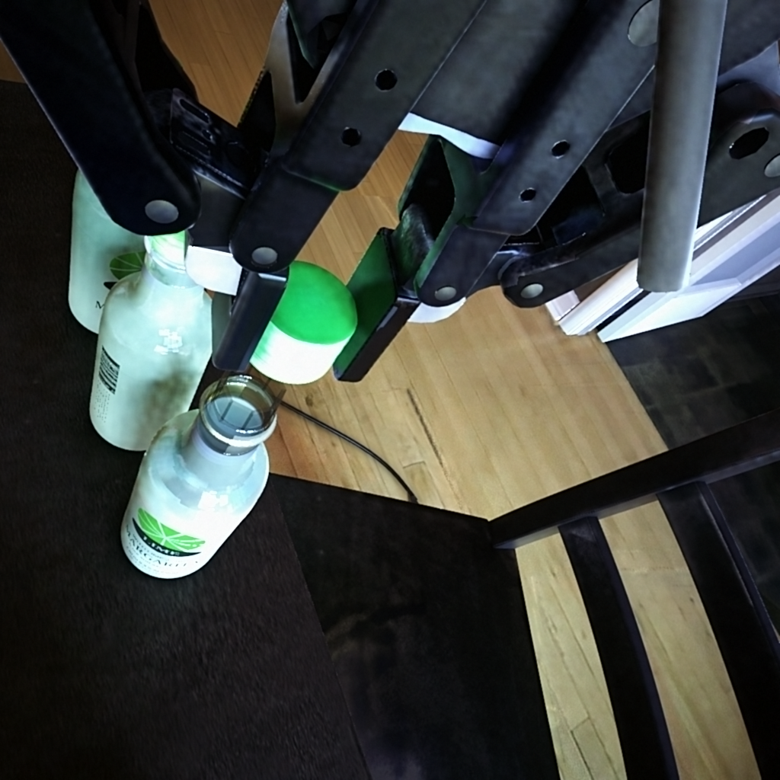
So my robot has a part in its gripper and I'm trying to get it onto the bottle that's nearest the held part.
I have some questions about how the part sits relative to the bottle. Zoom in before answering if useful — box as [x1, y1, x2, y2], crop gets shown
[150, 290, 400, 540]
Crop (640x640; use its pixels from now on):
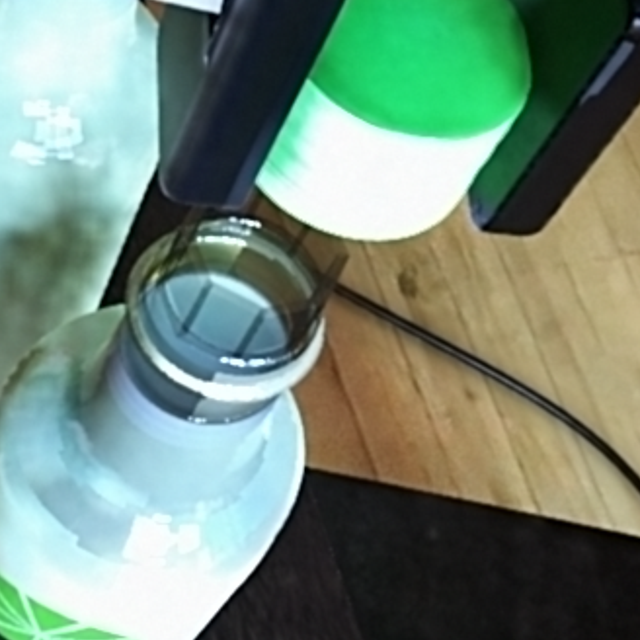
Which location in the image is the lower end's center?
(351, 132)
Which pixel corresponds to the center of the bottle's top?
(266, 242)
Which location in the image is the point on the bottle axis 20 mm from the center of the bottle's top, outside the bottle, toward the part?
(315, 154)
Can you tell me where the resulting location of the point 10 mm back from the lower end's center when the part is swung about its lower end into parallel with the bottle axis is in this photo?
(383, 76)
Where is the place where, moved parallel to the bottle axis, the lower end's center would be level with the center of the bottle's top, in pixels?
(266, 277)
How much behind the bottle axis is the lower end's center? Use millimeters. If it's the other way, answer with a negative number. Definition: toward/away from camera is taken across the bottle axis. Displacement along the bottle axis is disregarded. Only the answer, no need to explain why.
-4.3
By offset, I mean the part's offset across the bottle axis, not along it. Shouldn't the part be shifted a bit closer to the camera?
No
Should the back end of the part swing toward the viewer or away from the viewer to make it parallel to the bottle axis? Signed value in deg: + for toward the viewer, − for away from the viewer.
0.5
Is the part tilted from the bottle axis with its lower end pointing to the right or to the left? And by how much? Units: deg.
0.5° right
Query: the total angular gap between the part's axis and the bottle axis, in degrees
0.7
